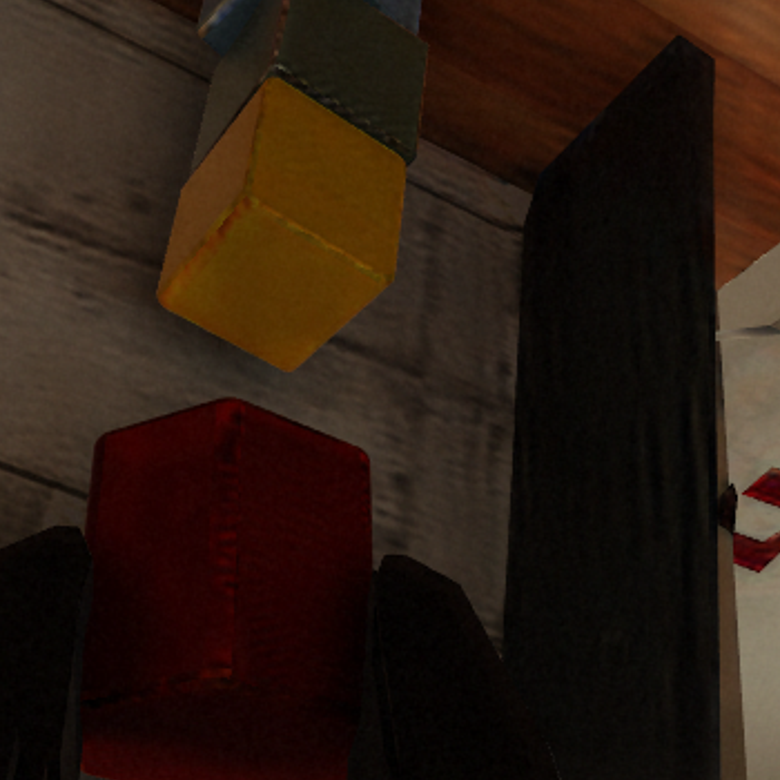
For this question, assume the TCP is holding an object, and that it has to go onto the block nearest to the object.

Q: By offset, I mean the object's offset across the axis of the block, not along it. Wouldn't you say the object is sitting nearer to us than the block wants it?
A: Yes
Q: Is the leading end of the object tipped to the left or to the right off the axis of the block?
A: left
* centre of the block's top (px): (269, 295)
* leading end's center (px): (229, 487)
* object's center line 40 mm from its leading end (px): (218, 746)
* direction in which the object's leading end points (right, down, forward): [0.04, -0.88, 0.47]
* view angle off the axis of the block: 47°
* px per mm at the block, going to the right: 6.1
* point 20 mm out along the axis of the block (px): (252, 391)
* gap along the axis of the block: 41.7 mm
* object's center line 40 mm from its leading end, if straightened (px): (182, 744)
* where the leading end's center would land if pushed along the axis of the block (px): (268, 272)
